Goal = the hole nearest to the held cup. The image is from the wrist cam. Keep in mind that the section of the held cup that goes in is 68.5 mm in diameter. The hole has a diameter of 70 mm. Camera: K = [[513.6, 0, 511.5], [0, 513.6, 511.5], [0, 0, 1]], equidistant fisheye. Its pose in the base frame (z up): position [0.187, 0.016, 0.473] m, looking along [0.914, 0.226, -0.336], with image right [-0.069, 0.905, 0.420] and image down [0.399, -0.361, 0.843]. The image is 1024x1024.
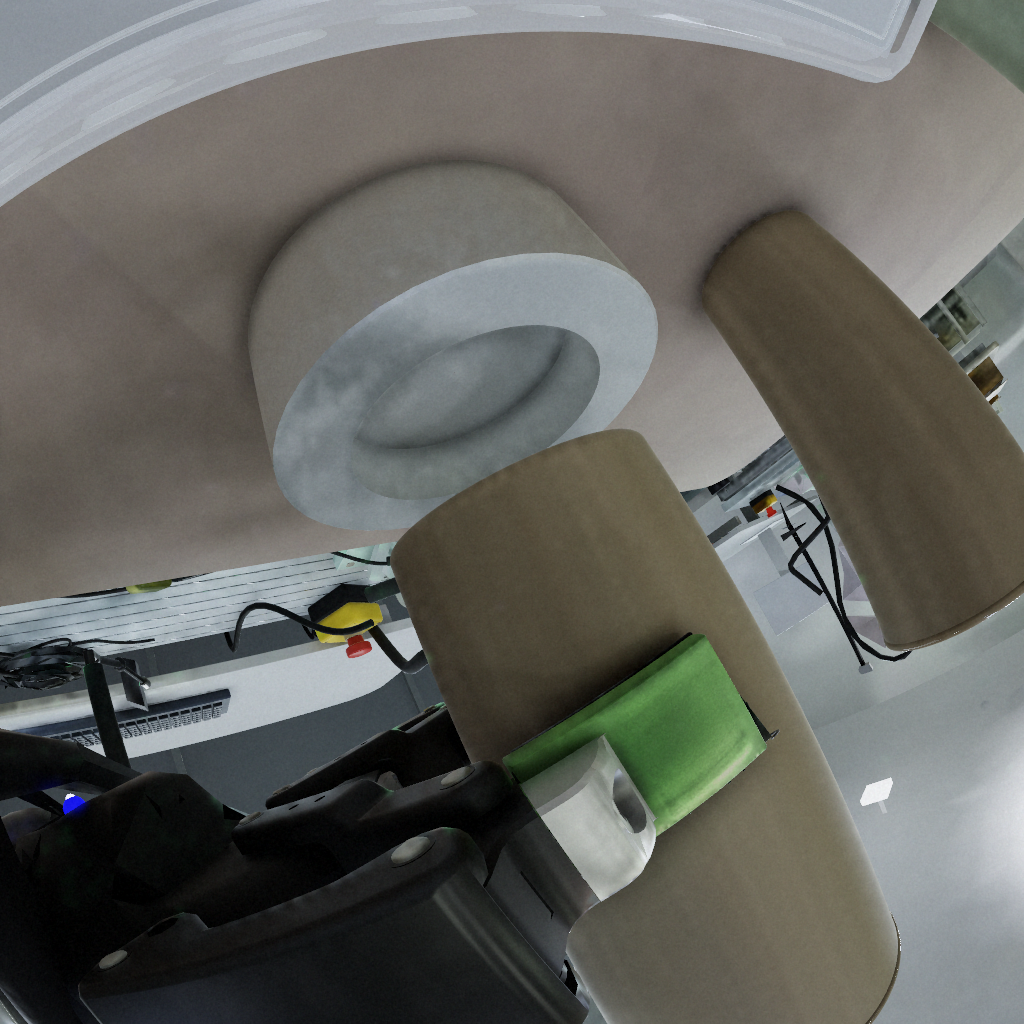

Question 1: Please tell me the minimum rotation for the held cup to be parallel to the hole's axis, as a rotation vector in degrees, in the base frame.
[3, -9, 0]

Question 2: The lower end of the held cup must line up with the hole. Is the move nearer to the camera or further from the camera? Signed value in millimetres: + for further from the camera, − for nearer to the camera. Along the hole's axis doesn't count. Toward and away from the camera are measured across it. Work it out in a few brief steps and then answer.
Leading end at (515,498), hole at (481,425)
Gap along the axis ≈ 23.3 mm
Pushed straight in, it lands at (476,422)
Its miss has a component of 5.5 px nearer to the camera
Scale that way ≈ 1.94 px/mm
Offset = 5.5 / 1.94 = 2.8 mm
=> 2.8

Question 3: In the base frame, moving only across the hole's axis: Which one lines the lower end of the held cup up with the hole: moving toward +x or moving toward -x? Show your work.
Move to the right ≈ 0.8 mm, along [-0.26, 0.97, 0.00]
Move further from the camera ≈ 2.8 mm, along [0.97, 0.26, 0.00]
x: 0.8 × -0.26 + 2.8 × 0.97 = 2.5 mm
=> +x

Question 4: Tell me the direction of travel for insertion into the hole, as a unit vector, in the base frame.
[0.00, 0.00, -1.00]

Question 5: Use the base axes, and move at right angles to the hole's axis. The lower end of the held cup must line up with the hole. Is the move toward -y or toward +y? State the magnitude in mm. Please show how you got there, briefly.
Move to the right ≈ 0.8 mm, along [-0.26, 0.97, 0.00]
Move further from the camera ≈ 2.8 mm, along [0.97, 0.26, 0.00]
y: 0.8 × 0.97 + 2.8 × 0.26 = 1.5 mm
=> +y, 1.5 mm

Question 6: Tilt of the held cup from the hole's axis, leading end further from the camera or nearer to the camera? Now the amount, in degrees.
Nearer, 10°

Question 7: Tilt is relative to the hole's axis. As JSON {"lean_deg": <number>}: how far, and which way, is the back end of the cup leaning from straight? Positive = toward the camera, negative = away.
{"lean_deg": -10}
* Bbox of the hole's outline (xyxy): [351, 325, 599, 499]
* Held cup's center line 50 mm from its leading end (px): (611,687)
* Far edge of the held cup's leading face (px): (524,516)
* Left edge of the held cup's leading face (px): (395,559)
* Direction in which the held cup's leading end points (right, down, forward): [-0.45, -0.88, 0.17]
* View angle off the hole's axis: 60°
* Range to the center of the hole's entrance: 13.4 cm
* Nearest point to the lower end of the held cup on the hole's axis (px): (520,500)
